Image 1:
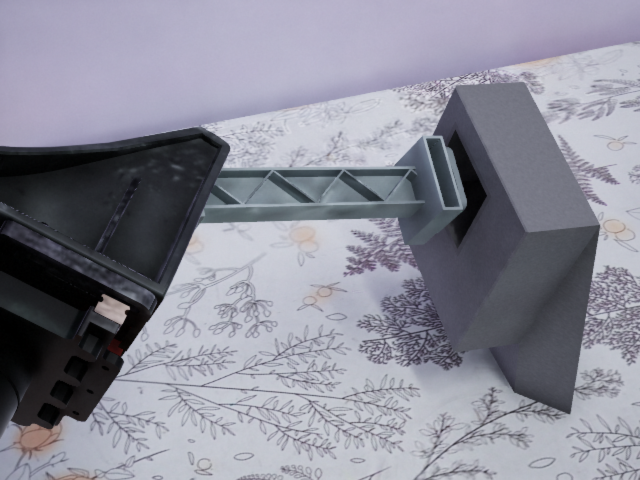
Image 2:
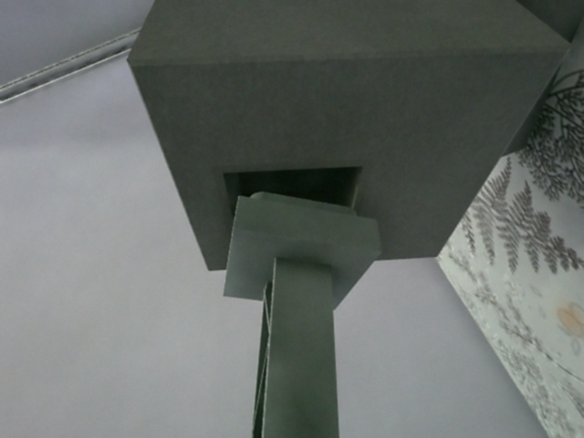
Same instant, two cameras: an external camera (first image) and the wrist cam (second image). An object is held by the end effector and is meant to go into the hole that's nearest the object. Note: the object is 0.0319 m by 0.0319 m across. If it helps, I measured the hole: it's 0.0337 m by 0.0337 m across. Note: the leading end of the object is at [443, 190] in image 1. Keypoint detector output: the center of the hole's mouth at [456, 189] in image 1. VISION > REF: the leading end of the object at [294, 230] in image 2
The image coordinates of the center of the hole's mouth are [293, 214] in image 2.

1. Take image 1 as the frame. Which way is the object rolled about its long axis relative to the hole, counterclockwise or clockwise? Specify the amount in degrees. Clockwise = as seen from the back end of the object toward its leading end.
Clockwise, 13°
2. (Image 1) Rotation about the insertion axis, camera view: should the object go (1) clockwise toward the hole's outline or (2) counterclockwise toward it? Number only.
2
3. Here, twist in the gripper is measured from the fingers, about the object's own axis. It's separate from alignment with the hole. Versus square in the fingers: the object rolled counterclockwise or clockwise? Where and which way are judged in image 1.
Clockwise
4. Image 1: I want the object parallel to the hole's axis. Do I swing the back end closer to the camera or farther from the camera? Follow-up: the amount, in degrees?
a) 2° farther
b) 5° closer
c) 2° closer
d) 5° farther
d
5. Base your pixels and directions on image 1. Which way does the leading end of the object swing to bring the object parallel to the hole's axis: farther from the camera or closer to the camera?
Closer
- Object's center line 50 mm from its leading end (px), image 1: [331, 192]
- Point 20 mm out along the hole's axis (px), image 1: [411, 193]
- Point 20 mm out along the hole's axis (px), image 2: [299, 277]
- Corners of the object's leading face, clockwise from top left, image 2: [251, 188], [360, 207], [327, 263], [239, 250]
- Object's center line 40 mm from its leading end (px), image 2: [289, 396]
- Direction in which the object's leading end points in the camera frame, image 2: [0.03, -0.78, 0.62]
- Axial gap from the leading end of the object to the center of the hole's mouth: 5.8 mm
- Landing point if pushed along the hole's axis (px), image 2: [292, 214]
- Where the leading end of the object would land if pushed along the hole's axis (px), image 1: [456, 189]
